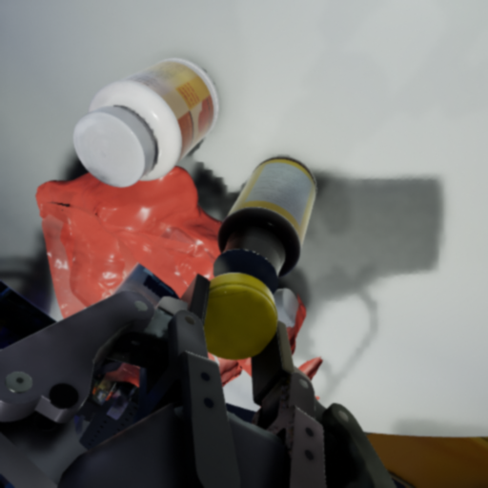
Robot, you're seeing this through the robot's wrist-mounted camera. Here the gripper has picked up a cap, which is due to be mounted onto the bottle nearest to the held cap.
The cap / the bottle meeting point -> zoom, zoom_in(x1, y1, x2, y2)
zoom_in(170, 210, 330, 370)
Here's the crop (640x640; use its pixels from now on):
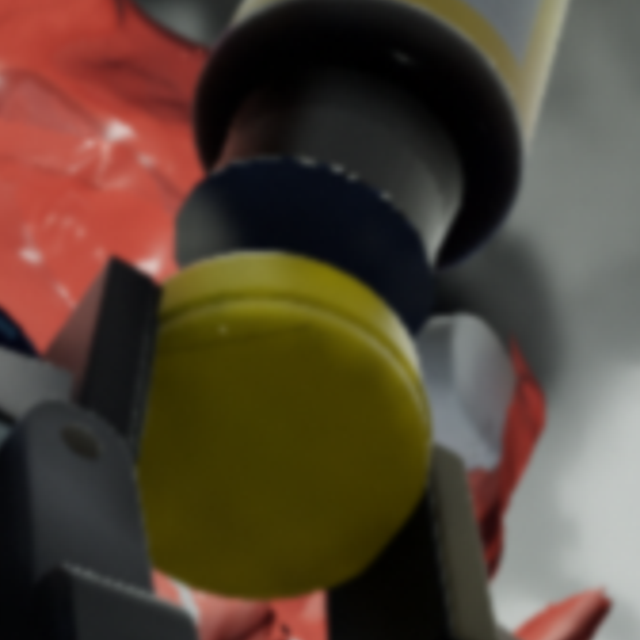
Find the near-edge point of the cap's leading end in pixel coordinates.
[308, 258]
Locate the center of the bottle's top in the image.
[301, 268]
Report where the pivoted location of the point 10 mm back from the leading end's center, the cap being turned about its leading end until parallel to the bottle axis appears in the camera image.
[236, 455]
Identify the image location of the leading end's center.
[261, 396]
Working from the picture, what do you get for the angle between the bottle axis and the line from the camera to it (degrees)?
44
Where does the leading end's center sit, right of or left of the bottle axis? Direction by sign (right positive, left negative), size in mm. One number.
1.6
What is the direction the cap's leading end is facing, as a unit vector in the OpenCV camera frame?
[0.00, -0.37, 0.93]
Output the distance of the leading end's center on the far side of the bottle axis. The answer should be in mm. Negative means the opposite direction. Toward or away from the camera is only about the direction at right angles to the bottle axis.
3.9
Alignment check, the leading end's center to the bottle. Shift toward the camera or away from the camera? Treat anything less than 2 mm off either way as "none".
Toward
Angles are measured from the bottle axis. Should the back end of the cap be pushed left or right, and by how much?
Left, 11°
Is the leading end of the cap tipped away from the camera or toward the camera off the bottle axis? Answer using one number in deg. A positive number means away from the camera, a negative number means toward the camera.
19
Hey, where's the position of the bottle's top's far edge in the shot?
[264, 355]
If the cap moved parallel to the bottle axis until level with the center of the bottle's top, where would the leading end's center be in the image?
[303, 293]
